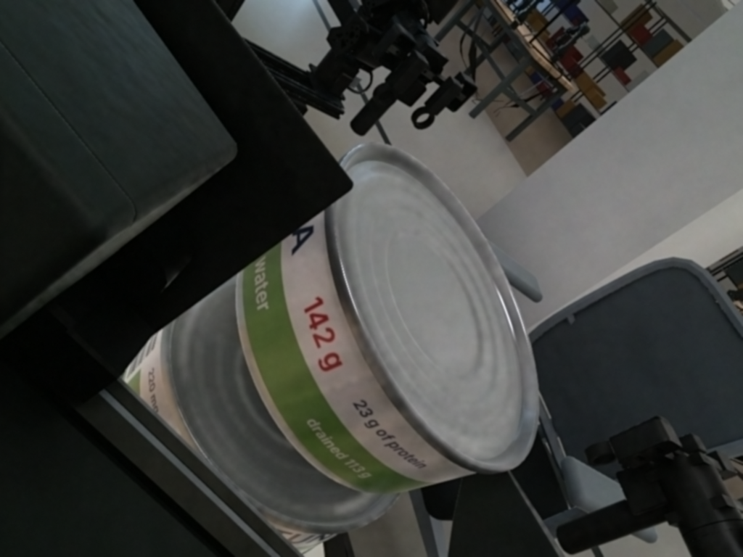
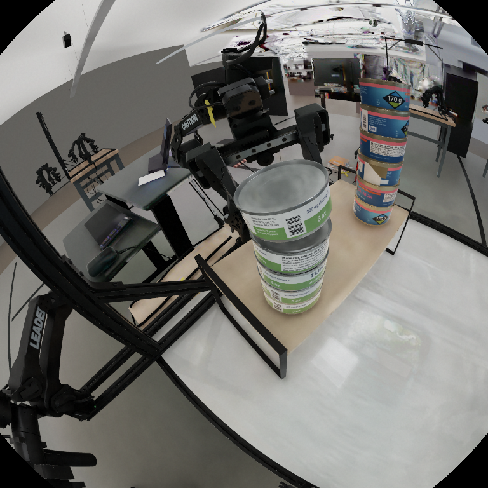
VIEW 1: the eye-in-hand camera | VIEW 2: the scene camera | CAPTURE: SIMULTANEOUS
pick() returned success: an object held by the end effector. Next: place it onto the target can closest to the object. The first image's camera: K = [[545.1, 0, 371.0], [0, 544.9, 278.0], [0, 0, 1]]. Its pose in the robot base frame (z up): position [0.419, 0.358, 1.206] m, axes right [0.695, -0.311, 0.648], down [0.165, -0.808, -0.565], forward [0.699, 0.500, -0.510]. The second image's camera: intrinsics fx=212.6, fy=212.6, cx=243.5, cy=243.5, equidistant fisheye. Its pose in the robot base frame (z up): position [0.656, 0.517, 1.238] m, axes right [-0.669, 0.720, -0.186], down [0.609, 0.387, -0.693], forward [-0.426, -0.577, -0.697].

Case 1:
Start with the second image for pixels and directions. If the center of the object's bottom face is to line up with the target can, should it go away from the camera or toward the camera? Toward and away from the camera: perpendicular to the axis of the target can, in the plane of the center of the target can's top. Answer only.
Away
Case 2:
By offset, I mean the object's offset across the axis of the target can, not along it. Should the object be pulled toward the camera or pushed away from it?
pushed
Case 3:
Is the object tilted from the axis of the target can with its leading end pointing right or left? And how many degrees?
Right, 11°
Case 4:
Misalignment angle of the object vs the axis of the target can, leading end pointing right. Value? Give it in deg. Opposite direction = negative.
11
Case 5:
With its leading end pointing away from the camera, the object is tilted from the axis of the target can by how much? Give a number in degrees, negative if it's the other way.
-1
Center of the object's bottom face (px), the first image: (349, 341)
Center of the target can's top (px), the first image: (308, 375)
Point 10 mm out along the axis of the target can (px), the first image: (329, 358)
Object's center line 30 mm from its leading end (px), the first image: (436, 300)
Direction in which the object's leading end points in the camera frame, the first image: [-0.76, 0.40, 0.51]
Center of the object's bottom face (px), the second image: (289, 212)
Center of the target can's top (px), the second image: (290, 222)
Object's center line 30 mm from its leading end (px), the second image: (280, 186)
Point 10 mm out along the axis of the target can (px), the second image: (289, 214)
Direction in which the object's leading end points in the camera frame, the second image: [0.37, 0.68, 0.63]
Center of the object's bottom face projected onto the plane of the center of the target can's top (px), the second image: (290, 225)
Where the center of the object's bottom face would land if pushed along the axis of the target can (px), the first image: (315, 368)
